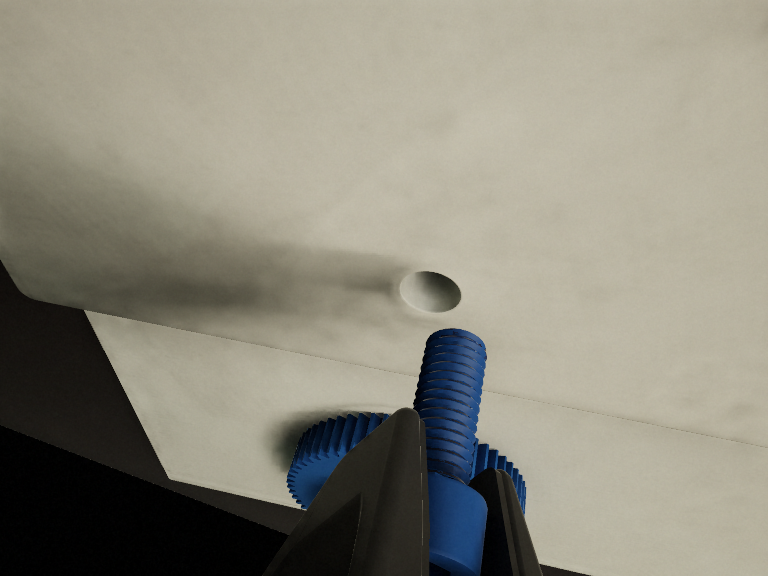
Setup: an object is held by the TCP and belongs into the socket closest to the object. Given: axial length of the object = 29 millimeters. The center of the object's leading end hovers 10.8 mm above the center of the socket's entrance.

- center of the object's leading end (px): (456,347)
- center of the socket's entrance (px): (430,293)
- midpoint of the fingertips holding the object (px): (428,468)
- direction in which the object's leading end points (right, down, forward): [0.21, -0.76, 0.62]
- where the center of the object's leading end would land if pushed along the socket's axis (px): (466,286)
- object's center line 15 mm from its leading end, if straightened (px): (439,449)
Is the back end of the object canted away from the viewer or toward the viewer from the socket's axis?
away
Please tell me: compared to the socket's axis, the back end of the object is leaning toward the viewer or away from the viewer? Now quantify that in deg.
away, 2 degrees
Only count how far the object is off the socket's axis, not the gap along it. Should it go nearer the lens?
No
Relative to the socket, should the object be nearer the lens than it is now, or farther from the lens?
Farther
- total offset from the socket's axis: 6 mm
